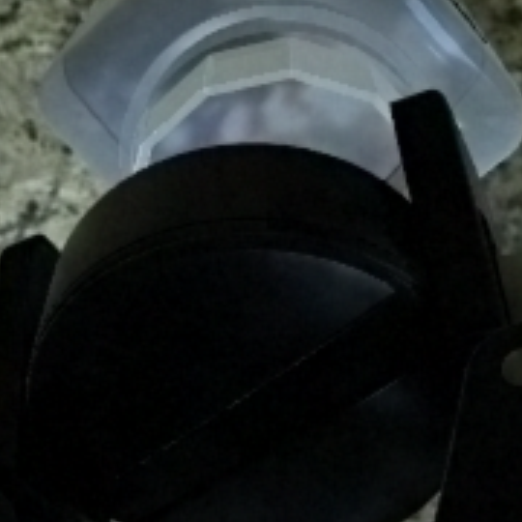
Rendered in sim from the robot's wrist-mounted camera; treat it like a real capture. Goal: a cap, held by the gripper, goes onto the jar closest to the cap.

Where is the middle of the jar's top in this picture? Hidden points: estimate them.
(285, 226)
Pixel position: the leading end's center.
(253, 318)
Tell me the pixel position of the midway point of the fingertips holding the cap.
(236, 200)
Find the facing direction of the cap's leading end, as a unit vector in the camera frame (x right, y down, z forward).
[0.10, -0.61, 0.78]
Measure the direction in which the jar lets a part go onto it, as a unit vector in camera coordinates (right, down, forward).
[0.14, -0.51, 0.85]
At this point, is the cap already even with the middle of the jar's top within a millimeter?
No
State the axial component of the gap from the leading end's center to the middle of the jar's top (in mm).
17.5 mm
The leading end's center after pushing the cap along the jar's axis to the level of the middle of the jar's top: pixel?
(257, 254)
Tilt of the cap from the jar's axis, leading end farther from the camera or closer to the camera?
Closer
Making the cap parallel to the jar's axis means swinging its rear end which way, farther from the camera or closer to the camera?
Closer
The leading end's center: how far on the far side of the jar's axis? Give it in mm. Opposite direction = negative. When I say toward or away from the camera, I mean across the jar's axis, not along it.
4.7
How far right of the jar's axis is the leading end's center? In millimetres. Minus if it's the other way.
-3.9
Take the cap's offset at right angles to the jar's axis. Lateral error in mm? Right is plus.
-3.9 mm
